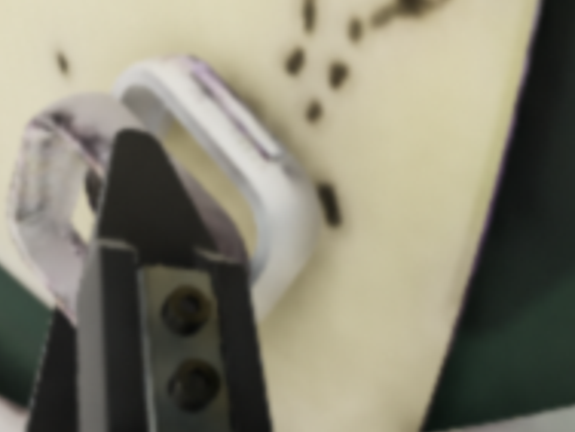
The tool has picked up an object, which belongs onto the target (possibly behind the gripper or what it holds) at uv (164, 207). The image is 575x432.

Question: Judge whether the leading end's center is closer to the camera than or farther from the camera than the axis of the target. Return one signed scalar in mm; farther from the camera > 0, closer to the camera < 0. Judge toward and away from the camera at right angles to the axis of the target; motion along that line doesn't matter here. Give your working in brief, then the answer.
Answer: Leading end at [136, 231], target at [164, 207]
Gap along the axis ≈ 4.8 mm
Pushed straight on, it lands at [156, 224]
Its miss has a component of 13.5 px farther from the camera
Scale that way ≈ 3.15 px/mm
Offset = 13.5 / 3.15 = 4.3 mm
Answer: 4.3

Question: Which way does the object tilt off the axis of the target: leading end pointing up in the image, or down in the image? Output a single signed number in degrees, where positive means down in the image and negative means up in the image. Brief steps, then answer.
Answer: Leading end at [136, 231]
10 mm back along its center line: [96, 252]
If it were straight, that would be at [93, 246]
The difference has a component of 6.6 px down in the image
At about 5.57 px/mm, that's 6.6 / 5.57 = 1.2 mm
Its back end leans asin(1.2 / 10) = 7° that way, so its leading end points up in the image
Answer: -7

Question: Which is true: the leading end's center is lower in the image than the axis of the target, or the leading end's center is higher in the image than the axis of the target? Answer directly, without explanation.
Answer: lower
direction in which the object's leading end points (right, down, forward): [0.71, -0.41, 0.58]
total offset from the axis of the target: 5.0 mm
